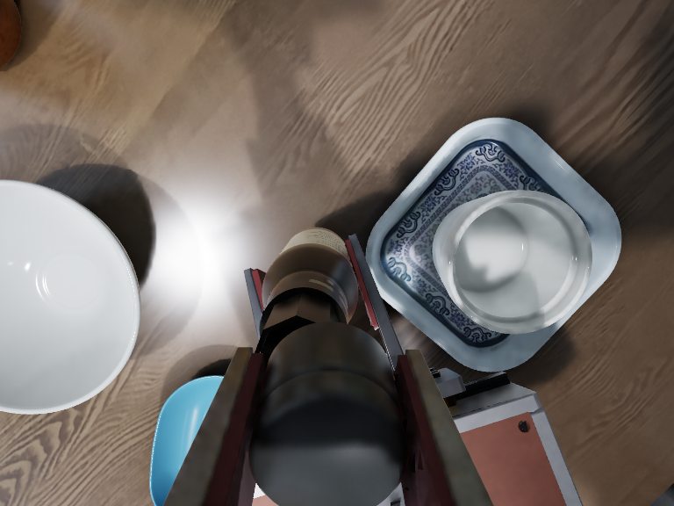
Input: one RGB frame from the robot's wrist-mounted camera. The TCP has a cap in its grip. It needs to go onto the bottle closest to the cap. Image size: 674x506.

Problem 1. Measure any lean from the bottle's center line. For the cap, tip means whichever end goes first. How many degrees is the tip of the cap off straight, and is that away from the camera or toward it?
8°, toward the camera
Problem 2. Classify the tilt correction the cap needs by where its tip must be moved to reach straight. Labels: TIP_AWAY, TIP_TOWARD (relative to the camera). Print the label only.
TIP_AWAY
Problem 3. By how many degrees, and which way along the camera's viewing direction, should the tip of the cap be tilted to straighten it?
8° away from the camera
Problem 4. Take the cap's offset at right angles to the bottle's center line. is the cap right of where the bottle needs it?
yes
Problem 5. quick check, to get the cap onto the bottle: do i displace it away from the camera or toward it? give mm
away from the camera, 1 mm
